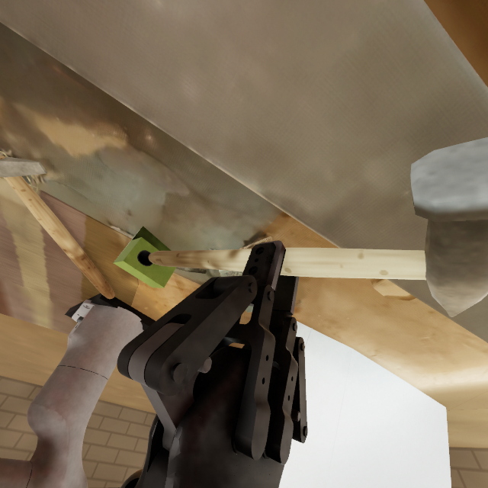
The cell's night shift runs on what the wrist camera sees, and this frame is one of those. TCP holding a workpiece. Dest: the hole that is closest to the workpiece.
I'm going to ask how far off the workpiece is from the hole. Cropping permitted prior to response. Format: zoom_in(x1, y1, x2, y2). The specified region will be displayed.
zoom_in(100, 220, 200, 320)
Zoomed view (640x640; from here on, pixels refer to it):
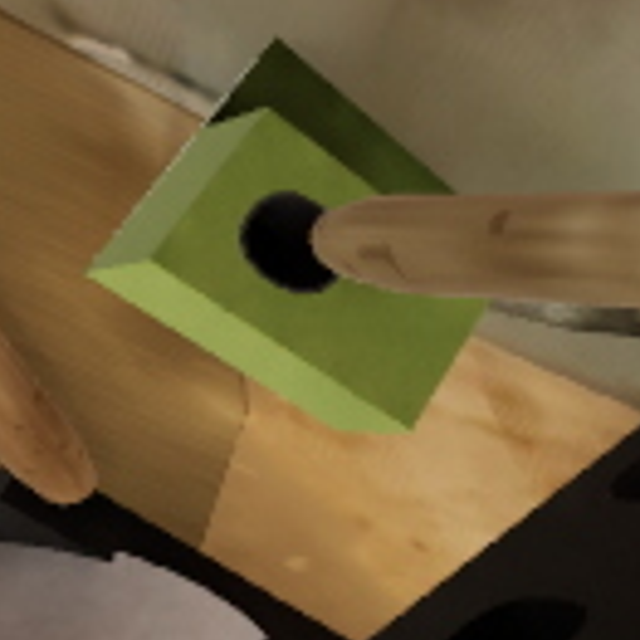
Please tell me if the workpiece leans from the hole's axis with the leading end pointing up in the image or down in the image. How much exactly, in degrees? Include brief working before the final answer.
Leading end at (347, 242)
50 mm back along its center line: (480, 245)
If it were straight, that would be at (477, 220)
The difference has a component of 25.5 px down in the image
At about 5.45 px/mm, that's 25.5 / 5.45 = 4.7 mm
Its back end leans asin(4.7 / 50) = 5° that way, so its leading end points up in the image
Answer: 5° up
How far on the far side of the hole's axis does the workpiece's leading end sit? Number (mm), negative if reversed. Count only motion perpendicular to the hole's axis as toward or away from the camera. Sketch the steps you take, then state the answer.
Leading end at (347, 242), hole at (296, 243)
Gap along the axis ≈ 37.2 mm
Pushed straight in, it lands at (268, 256)
Its miss has a component of 30.0 px toward the camera
Scale that way ≈ 4.47 px/mm
Offset = 30.0 / 4.47 = 6.7 mm
Answer: -6.7
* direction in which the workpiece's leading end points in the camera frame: [-0.77, 0.03, 0.64]
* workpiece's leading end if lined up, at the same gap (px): (376, 228)
